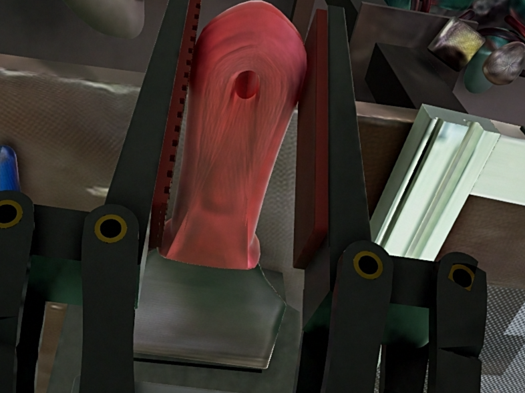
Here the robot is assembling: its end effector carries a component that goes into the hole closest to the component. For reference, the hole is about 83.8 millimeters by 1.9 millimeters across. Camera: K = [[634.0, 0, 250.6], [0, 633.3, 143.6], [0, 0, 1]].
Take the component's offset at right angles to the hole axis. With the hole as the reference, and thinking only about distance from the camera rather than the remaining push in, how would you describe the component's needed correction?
Further from the camera

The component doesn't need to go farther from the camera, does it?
Yes, it does.

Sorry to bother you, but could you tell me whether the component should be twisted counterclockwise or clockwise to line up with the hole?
Counterclockwise
